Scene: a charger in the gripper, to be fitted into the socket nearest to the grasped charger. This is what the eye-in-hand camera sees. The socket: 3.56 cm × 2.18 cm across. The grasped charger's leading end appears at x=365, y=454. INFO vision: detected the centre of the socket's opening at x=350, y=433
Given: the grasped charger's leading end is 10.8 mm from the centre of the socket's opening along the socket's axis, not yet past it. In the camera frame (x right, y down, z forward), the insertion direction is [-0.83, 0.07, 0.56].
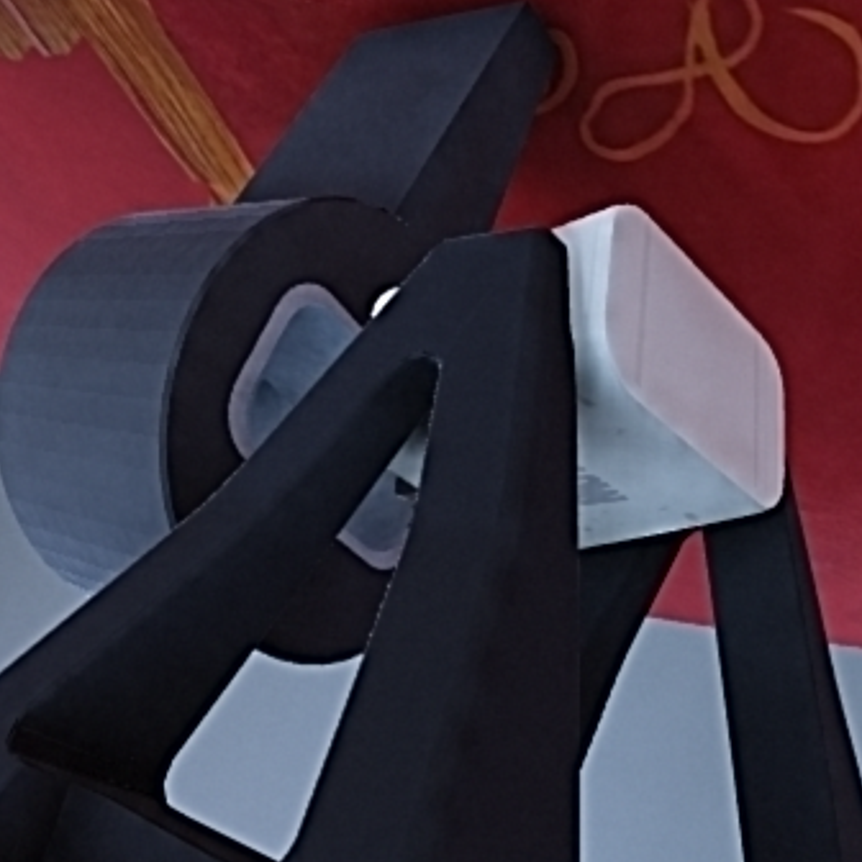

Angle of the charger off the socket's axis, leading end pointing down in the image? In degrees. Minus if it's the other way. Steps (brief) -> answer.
Leading end at x=365, y=454
30 mm back along its center line: x=573, y=400
If it were straight, that would be at x=584, y=474
The difference has a component of 72.8 px up in the image
At about 9.64 px/mm, that's 72.8 / 9.64 = 7.6 mm
Its tail end leans asin(7.6 / 30) = 15° that way, so its leading end points down in the image
Answer: 15
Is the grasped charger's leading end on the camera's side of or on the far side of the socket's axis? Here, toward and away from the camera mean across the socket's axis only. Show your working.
Leading end at x=365, y=454, socket at x=350, y=433
Gap along the axis ≈ 10.8 mm
Pushed straight in, it lands at x=301, y=447
Its miss has a component of 46.9 px towards the camera
Scale that way ≈ 5.38 px/mm
Offset = 46.9 / 5.38 = 8.7 mm
Answer: camera's side
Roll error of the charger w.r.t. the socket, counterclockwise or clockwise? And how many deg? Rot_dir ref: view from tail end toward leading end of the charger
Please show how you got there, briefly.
Across its leading end, its midline runs from x=360, y=477 to x=370, y=431
Matched to the socket, that would run from x=359, y=476 to x=372, y=432
So it's rolled about 5° counterclockwise
Answer: 5° counterclockwise
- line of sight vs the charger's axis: 47°
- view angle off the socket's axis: 48°
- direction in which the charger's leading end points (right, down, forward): [-0.79, 0.32, 0.52]
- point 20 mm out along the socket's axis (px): x=473, y=444
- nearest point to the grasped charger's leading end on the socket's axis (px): x=413, y=439
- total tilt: 15°
